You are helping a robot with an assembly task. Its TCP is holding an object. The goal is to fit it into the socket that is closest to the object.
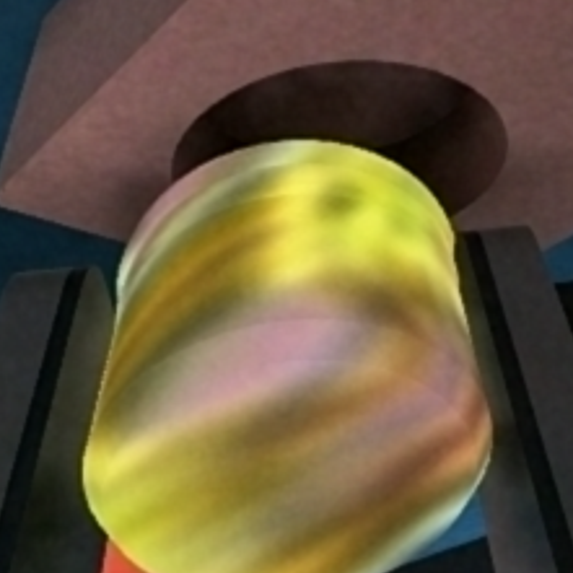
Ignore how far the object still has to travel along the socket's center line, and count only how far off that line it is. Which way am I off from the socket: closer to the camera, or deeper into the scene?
Deeper into the scene.

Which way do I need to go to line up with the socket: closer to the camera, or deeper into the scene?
Closer to the camera.

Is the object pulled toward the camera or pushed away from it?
pushed

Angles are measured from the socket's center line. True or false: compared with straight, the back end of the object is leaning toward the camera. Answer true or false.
true

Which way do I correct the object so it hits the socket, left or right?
right

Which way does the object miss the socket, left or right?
left
